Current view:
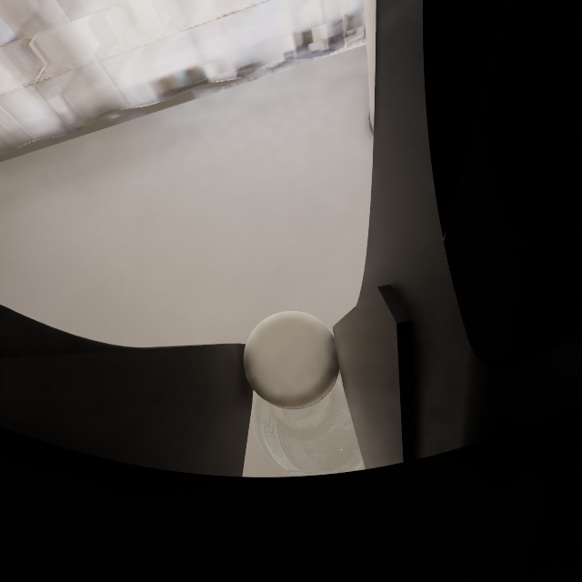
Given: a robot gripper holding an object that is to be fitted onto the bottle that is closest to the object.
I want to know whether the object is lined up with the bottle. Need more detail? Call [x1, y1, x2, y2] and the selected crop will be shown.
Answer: [230, 280, 380, 430]
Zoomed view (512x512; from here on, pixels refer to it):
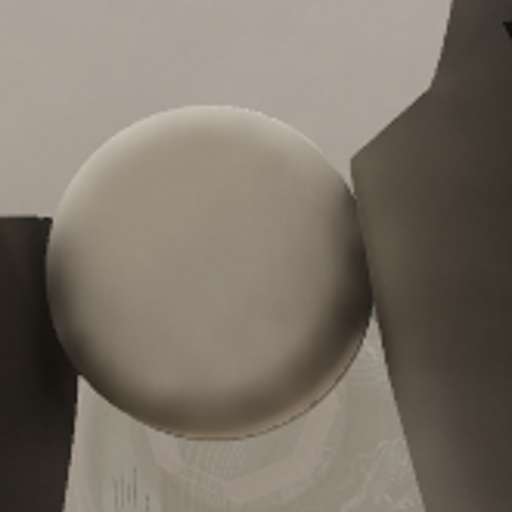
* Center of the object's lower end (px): (218, 279)
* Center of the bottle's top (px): (230, 390)
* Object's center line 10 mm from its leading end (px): (204, 262)
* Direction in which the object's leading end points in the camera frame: [0.13, 0.32, 0.94]
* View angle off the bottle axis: 14 degrees
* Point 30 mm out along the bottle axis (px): (173, 338)
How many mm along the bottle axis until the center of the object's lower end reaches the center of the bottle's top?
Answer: Can't tell exactly when looking along the axis: about 27 to 43 mm. A look from the side would settle it.
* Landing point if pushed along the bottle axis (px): (276, 353)
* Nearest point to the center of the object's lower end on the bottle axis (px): (160, 326)
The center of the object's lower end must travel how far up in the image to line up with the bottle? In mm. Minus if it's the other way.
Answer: -4.1
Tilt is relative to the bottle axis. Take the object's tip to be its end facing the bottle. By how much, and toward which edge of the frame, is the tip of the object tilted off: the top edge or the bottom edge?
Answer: 6° toward the top edge
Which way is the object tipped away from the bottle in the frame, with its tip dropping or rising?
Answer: rising
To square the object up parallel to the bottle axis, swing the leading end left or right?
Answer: Right
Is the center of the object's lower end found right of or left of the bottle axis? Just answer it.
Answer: Right
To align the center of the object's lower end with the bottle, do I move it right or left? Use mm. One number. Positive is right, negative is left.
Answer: -5.4
